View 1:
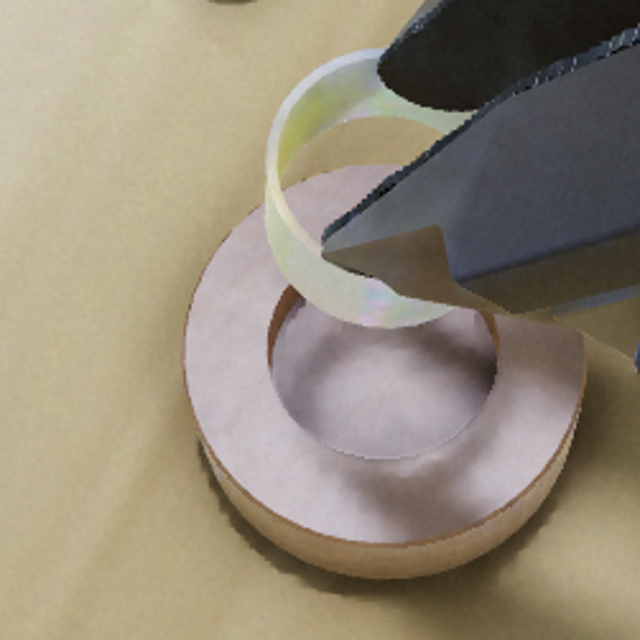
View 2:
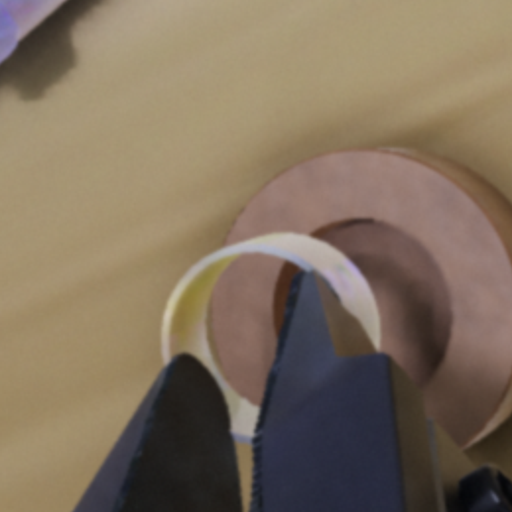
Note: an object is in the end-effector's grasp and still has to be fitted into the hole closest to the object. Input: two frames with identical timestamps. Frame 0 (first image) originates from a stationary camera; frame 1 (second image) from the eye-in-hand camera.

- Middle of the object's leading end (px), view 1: [384, 214]
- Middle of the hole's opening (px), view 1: [382, 346]
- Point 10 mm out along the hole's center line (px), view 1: [380, 311]
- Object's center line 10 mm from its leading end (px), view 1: [392, 165]
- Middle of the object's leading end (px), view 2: [287, 327]
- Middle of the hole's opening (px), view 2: [360, 312]
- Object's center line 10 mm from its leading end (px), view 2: [258, 343]
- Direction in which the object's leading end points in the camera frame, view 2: [0.32, 0.00, 0.95]
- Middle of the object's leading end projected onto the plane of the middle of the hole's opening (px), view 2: [373, 306]
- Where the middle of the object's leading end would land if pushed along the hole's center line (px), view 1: [389, 330]
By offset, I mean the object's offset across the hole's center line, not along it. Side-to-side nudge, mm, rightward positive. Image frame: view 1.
-1 mm
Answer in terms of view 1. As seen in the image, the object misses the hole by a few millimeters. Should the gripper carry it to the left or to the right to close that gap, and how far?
To the left, 1 mm
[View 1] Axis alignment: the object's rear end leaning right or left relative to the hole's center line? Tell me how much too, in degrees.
5° right
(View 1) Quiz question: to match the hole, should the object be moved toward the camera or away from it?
Toward it
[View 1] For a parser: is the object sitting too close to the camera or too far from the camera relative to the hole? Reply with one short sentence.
It is too far from the camera.
